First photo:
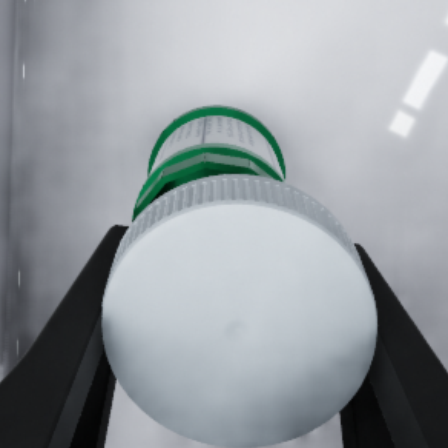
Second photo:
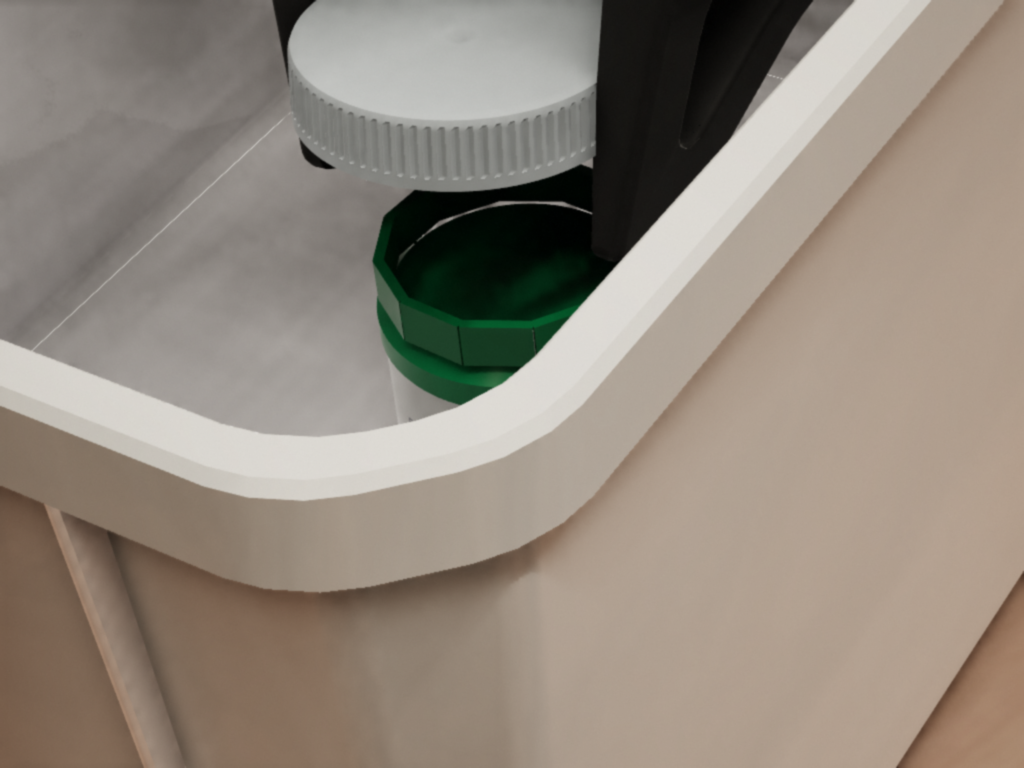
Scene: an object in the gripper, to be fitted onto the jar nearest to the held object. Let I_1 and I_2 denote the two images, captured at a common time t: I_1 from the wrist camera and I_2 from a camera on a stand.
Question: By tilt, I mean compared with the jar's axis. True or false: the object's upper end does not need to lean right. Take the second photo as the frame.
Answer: true

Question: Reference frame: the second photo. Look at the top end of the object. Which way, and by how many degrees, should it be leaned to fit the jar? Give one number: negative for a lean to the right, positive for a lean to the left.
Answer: +3.6°

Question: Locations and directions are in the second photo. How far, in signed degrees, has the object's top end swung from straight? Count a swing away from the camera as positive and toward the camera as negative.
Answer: +5.2°

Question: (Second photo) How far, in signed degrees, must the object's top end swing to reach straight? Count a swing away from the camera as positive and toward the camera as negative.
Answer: -5.2°

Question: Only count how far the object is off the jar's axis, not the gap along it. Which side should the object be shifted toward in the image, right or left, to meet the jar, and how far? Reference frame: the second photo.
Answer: Right, 4.2 mm

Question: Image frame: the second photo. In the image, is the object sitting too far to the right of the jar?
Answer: No
